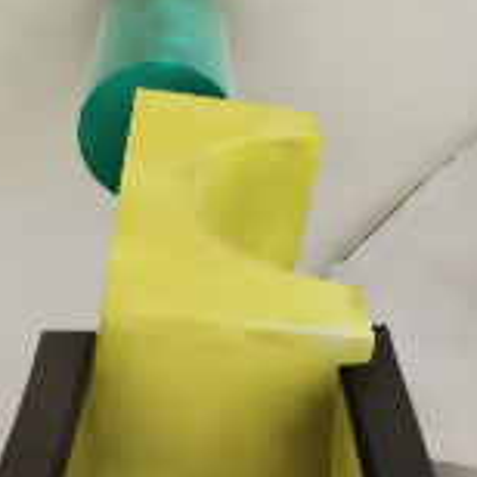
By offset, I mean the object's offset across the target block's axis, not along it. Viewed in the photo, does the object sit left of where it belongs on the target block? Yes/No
No
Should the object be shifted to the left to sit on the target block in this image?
Yes
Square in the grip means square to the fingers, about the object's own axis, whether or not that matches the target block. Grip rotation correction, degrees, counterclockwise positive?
+10°
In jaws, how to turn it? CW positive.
-10°
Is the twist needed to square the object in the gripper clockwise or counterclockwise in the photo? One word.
counterclockwise
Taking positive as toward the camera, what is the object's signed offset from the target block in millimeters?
-3.1 mm
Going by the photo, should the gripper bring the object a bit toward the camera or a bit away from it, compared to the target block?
A bit toward the camera, 3.1 mm.
